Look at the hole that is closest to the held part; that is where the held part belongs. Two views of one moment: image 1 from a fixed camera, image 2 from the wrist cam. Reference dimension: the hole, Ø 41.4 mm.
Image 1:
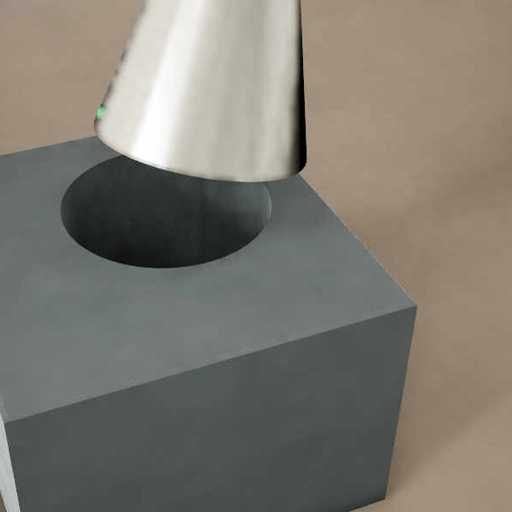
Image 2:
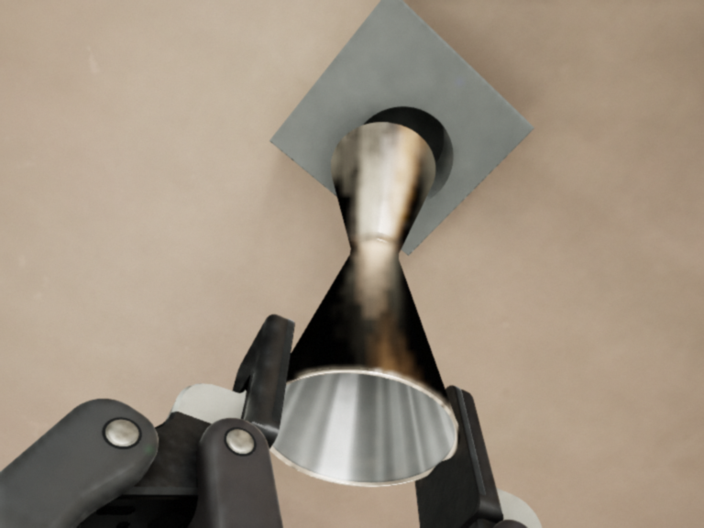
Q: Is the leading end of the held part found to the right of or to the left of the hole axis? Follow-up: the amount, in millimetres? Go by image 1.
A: right, 6.8 mm
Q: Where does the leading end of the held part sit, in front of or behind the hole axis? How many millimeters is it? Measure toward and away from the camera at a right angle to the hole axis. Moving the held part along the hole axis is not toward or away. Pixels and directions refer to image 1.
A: in front, 3.5 mm
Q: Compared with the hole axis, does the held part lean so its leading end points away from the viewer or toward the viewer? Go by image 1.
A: toward
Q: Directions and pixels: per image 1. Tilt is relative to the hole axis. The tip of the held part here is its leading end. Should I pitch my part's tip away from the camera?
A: Yes.
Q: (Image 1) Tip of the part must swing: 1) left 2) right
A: 2
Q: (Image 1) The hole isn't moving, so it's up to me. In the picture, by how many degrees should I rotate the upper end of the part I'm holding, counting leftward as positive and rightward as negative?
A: 11°
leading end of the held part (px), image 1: (200, 142)
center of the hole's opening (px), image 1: (165, 203)
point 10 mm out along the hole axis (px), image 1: (164, 160)
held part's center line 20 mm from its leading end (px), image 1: (219, 34)
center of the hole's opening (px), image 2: (401, 159)
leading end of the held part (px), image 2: (382, 169)
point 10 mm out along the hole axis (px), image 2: (402, 165)
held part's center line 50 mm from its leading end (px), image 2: (374, 253)
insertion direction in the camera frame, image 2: [0.04, -0.41, 0.91]
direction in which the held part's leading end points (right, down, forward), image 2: [0.09, -0.65, 0.75]
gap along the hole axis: 15.8 mm
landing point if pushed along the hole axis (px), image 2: (382, 159)
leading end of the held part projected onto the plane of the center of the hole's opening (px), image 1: (200, 213)
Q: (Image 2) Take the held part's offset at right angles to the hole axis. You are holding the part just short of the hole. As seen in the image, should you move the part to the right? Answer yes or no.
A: Yes
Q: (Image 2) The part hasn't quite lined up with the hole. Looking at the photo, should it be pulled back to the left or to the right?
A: It should be pulled back to the right.
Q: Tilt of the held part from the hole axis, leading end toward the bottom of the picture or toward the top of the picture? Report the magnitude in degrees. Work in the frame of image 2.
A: up, 17°
